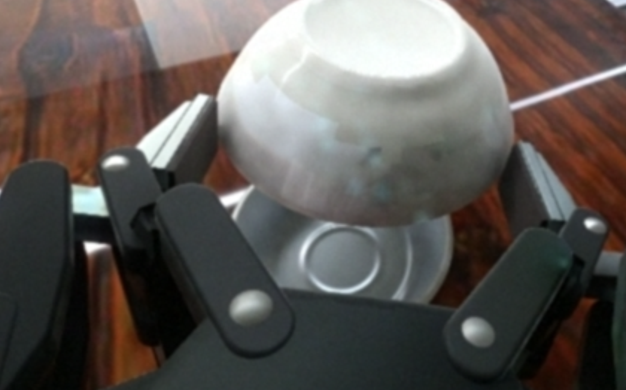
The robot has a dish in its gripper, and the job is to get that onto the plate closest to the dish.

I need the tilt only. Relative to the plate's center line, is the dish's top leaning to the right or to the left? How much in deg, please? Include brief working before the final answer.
Leading end at (371, 104)
30 mm back along its center line: (382, 30)
If it were straight, that would be at (373, 30)
The difference has a component of 9.5 px to the right
At about 3.36 px/mm, that's 9.5 / 3.36 = 2.8 mm
Its top leans asin(2.8 / 30) = 5° that way, so its leading end points to the left
So: Right, 5 degrees
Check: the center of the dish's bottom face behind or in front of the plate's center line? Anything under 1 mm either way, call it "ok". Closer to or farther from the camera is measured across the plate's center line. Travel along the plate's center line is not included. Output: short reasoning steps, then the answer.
Leading end at (371, 104), plate at (341, 227)
Gap along the axis ≈ 28.9 mm
Pushed straight on, it lands at (370, 158)
Its miss has a component of 68.2 px away from the viewer
Scale that way ≈ 2.23 px/mm
Offset = 68.2 / 2.23 = 30.6 mm
So: Behind
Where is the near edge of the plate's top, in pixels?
(339, 343)
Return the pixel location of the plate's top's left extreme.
(225, 230)
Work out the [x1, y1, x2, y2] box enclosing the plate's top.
[226, 143, 454, 343]
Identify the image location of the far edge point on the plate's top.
(343, 143)
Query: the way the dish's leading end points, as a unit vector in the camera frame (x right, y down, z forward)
[-0.15, 0.69, 0.70]
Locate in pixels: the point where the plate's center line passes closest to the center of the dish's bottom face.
(339, 174)
